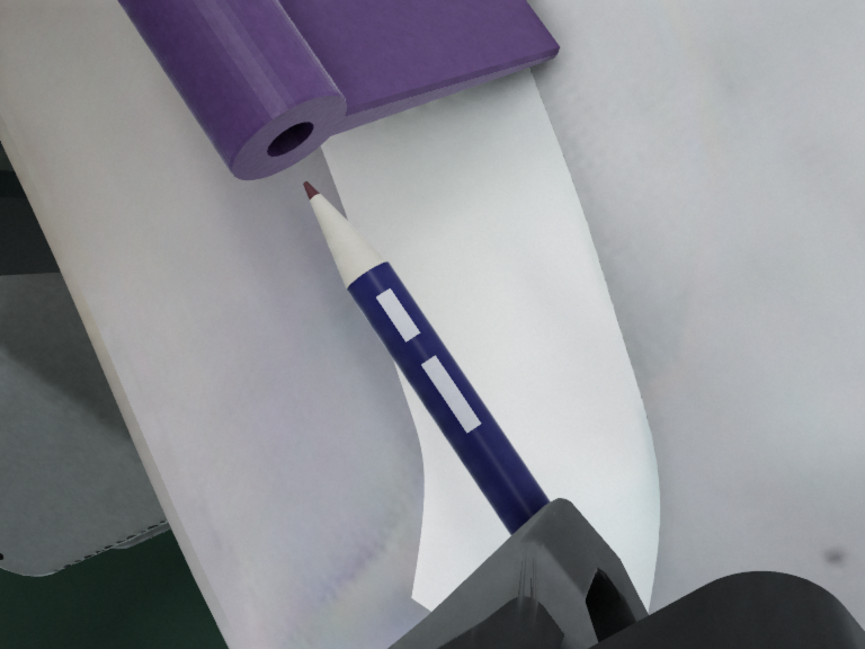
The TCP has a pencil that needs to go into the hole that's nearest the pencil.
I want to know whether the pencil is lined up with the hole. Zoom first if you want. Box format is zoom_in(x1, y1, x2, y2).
zoom_in(180, 30, 480, 330)
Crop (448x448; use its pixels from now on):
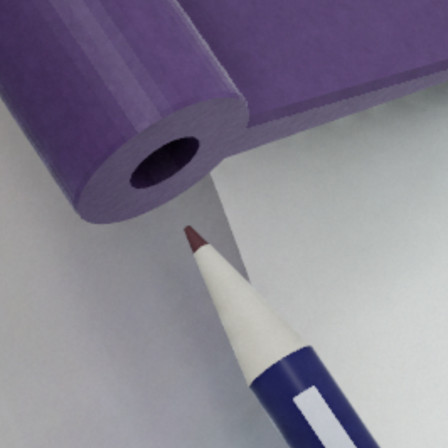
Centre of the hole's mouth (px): (165, 162)
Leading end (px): (185, 226)
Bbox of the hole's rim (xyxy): [130, 136, 199, 188]
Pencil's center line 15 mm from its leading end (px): (266, 345)
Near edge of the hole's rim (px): (156, 149)
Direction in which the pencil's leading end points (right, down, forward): [-0.56, -0.82, 0.10]
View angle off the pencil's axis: 73 degrees
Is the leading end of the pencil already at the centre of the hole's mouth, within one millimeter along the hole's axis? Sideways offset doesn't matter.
No
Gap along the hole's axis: 8.9 mm
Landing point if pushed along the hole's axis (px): (140, 157)
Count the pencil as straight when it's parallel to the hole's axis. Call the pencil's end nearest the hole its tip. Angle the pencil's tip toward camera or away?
away
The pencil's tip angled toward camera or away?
toward
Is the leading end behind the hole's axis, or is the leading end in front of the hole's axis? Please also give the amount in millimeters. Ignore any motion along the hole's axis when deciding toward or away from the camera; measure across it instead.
5.1 mm in front
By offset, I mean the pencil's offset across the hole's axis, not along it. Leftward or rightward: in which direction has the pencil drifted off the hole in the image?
Leftward
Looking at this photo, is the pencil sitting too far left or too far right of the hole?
It's sitting too far left.
